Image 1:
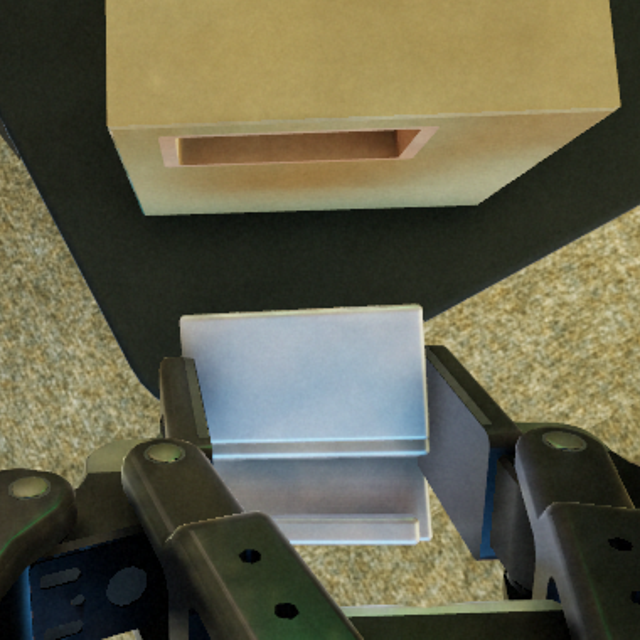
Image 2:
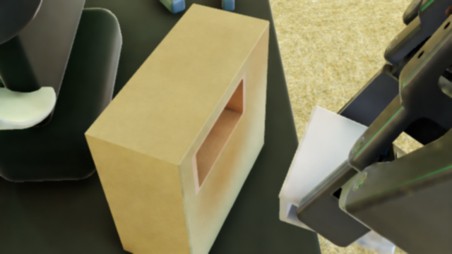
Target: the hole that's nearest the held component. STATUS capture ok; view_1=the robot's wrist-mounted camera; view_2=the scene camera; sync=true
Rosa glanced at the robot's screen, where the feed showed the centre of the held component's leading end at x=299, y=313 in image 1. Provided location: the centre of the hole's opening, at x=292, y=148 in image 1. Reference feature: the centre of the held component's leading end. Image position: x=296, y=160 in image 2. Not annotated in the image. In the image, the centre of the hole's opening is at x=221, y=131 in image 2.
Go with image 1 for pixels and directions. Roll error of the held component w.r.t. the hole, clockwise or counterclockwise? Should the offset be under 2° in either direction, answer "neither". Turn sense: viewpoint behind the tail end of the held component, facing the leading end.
counterclockwise
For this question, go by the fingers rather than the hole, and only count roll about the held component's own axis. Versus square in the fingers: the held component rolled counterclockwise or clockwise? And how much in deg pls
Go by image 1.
counterclockwise, 12°
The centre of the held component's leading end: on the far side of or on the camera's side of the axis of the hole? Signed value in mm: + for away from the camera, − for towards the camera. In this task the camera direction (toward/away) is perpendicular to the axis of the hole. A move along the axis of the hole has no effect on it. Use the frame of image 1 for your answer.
3.9
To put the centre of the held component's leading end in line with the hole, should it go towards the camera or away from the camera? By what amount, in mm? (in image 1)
towards, 3.9 mm
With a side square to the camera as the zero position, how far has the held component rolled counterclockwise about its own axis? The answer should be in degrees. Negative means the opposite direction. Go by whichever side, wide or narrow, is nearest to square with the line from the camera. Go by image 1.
2
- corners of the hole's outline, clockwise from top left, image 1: x=174, y=138, x=421, y=128, x=398, y=157, x=179, y=165
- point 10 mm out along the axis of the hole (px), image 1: x=294, y=199
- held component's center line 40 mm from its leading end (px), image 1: x=312, y=533
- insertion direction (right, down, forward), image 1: [-0.02, -0.99, 0.17]
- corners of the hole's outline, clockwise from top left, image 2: x=242, y=77, x=242, y=113, x=199, y=188, x=195, y=154
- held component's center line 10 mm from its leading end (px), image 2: x=321, y=168
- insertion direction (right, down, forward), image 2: [-0.92, -0.28, 0.29]
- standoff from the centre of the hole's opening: 31.0 mm
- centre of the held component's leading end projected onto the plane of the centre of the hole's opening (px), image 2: x=222, y=137
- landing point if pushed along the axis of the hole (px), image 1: x=291, y=153
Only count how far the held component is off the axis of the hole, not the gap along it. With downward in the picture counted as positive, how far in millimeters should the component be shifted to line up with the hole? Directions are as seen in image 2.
-2.3 mm
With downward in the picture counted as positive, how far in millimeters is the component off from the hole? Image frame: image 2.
+2.3 mm
